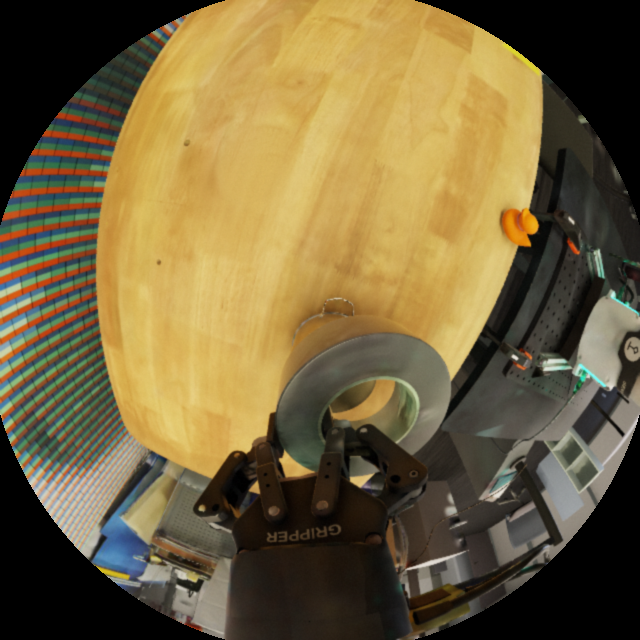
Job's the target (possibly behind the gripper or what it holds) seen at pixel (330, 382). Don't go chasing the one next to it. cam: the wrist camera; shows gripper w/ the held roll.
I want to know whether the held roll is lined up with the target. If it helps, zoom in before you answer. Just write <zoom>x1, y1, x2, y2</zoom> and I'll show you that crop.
<zoom>210, 260, 460, 510</zoom>
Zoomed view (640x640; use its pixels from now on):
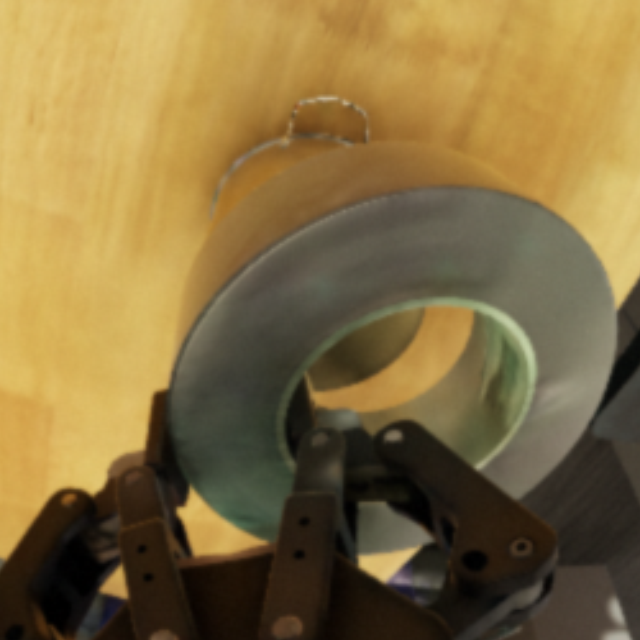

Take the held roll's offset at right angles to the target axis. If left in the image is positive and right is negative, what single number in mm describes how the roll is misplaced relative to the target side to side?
-24 mm

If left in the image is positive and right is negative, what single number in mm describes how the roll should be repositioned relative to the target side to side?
+24 mm

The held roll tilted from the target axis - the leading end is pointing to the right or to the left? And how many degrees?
Left, 8.0°

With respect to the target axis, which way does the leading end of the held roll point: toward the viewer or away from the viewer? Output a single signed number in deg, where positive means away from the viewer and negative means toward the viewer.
5.9

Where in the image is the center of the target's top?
[309, 312]

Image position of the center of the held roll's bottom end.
[376, 332]

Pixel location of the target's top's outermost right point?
[426, 300]

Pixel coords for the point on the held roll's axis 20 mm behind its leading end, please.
[390, 364]

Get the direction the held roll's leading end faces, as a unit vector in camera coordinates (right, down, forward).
[-0.09, -0.26, 0.96]

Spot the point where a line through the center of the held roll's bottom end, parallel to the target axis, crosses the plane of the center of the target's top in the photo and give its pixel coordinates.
[372, 305]
